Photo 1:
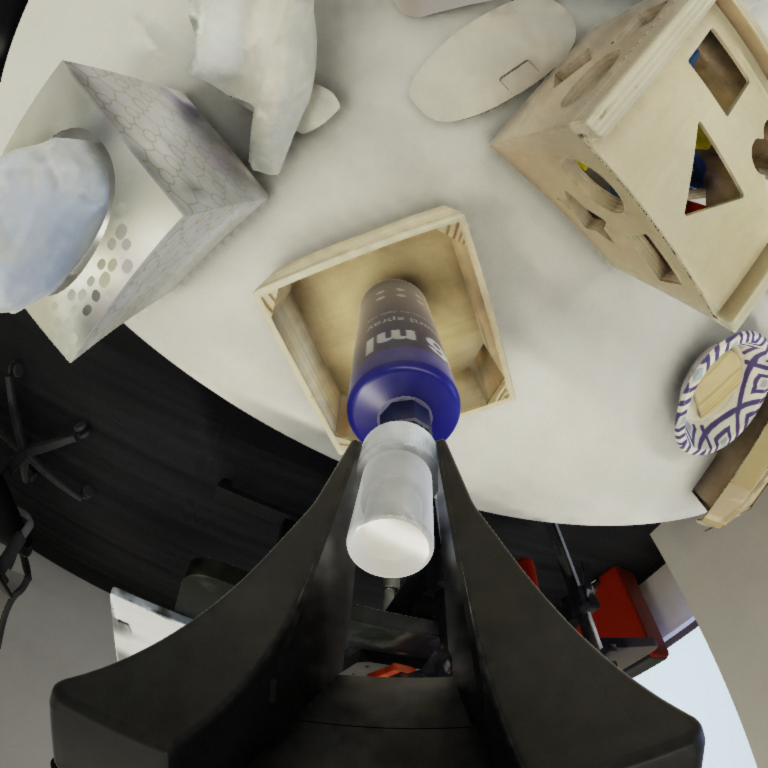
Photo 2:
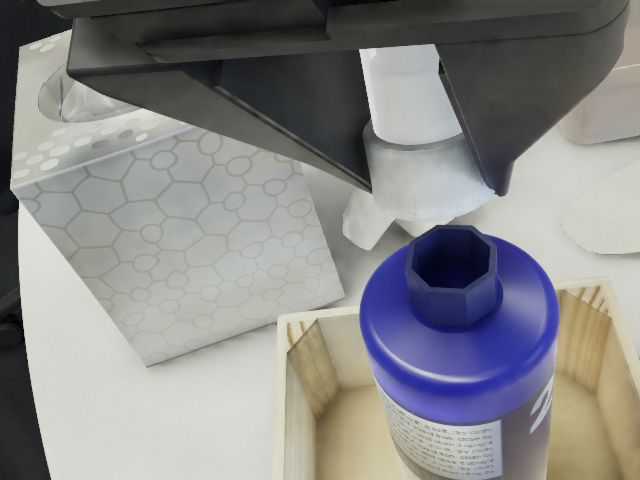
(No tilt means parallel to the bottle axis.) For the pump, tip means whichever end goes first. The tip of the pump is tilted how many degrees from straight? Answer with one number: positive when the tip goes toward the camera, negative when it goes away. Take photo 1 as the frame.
-13°

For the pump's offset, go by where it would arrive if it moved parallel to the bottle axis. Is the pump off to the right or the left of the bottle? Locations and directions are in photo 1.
It's off to the left.

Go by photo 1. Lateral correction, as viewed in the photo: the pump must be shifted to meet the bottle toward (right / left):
Right

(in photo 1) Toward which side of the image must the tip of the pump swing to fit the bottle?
Left

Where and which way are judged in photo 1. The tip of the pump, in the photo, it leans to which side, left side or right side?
right

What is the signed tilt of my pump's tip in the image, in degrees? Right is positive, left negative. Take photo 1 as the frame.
4°

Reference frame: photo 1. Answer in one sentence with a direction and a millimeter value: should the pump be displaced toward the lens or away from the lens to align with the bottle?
It should be displaced 6.1 mm away from the lens.

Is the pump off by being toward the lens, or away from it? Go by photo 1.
Toward the lens, 6.1 mm.

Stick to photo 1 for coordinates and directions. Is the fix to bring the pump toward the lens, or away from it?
Away from the lens, 6.1 mm.
